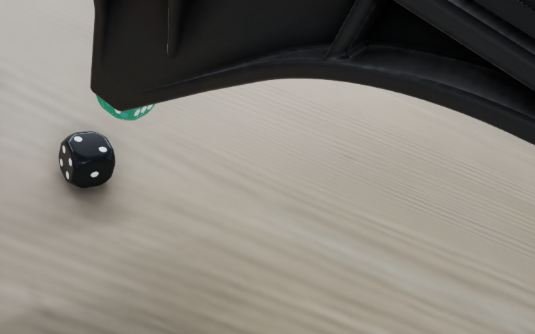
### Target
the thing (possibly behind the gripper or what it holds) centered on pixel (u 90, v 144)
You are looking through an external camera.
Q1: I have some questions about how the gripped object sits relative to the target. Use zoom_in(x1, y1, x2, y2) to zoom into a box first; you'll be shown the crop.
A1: zoom_in(50, 60, 180, 190)
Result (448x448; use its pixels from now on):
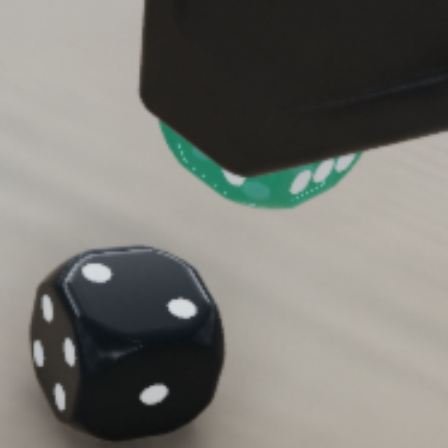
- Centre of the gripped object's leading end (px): [254, 160]
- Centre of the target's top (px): [139, 290]
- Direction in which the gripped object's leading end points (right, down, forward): [-0.38, 0.69, 0.61]
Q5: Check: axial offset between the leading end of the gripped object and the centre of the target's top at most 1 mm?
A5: No
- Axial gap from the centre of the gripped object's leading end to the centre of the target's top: 17.2 mm
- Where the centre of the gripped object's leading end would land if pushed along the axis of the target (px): [216, 300]
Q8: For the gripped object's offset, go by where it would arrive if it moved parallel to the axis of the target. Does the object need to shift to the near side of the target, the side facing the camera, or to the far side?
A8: near
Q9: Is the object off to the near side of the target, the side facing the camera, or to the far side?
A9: far
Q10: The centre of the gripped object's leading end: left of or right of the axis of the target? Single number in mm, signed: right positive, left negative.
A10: 6.9
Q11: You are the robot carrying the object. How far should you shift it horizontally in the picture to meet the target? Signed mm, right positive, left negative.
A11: -6.9 mm
